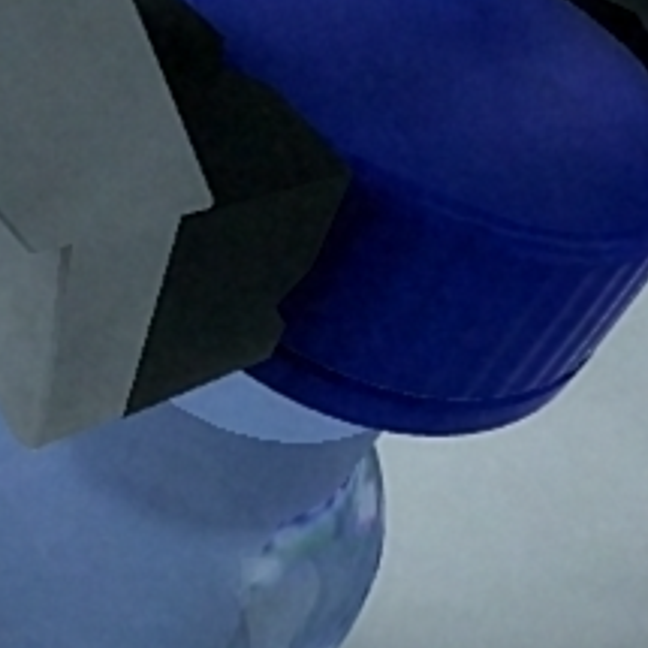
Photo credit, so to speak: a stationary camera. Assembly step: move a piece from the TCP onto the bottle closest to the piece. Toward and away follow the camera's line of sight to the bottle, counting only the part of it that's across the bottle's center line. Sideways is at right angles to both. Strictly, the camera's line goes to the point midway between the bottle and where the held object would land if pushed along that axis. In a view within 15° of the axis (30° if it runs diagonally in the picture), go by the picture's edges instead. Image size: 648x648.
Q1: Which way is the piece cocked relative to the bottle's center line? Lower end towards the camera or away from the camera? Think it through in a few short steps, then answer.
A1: If it were straight, the piece would be seen about 54° from end-on
It's seen about 51° from end-on
Its top leans 54 - 51 = 3° towards the camera, so its lower end points away from the camera
Answer: away
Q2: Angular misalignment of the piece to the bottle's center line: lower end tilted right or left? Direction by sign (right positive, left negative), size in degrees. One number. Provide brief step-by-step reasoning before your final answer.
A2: Lower end at [372, 222]
10 mm back along its center line: [417, 126]
If it were straight, that would be at [423, 125]
The difference has a component of 5.3 px left
At about 13.57 px/mm, that's 5.3 / 13.57 = 0.4 mm
Its top leans asin(0.4 / 10) = 2° that way, so its lower end points right
Answer: 2
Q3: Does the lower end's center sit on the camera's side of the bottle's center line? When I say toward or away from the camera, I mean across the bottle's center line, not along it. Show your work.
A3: Lower end at [372, 222], bottle at [261, 294]
Gap along the axis ≈ 16.2 mm
Pushed straight on, it lands at [302, 345]
Its miss has a component of 26.3 px towards the camera
Scale that way ≈ 7.42 px/mm
Offset = 26.3 / 7.42 = 3.5 mm
Answer: yes
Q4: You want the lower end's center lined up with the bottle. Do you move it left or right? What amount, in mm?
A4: 5.8 mm left
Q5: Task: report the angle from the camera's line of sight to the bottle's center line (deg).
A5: 46
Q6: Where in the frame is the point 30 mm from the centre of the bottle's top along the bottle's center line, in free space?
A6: [383, 31]
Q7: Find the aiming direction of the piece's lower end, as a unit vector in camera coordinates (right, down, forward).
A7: [-0.17, 0.68, 0.71]
